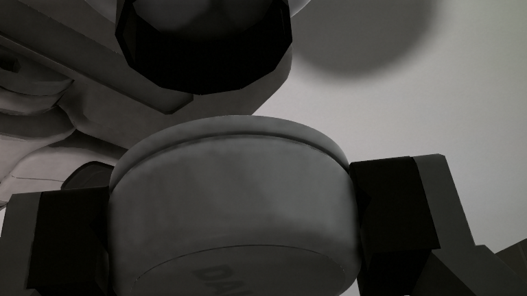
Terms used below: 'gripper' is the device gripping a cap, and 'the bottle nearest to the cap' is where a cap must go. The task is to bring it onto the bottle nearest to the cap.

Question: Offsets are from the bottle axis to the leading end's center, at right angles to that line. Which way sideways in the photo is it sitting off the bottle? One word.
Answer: right

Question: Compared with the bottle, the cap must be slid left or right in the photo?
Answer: Left

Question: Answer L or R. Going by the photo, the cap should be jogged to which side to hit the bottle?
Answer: L

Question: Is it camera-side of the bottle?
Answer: No.

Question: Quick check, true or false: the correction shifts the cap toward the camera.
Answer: True

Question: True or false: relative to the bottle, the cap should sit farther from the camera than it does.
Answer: False
